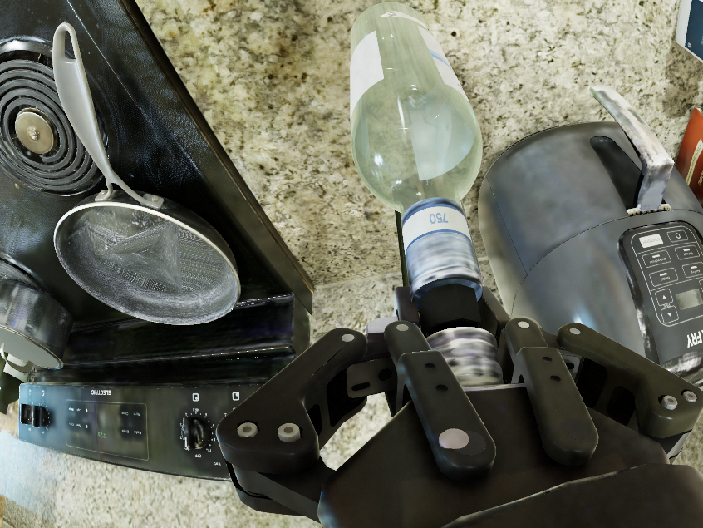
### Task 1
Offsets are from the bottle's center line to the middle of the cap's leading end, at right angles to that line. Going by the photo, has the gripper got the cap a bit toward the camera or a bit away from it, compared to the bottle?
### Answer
A bit toward the camera, 1.7 mm.
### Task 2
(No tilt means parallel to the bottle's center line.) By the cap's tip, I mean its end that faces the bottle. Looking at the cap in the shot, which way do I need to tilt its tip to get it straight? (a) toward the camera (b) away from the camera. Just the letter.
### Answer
a
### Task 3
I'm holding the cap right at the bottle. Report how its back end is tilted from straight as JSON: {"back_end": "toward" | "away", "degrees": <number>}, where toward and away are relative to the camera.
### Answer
{"back_end": "toward", "degrees": 6}
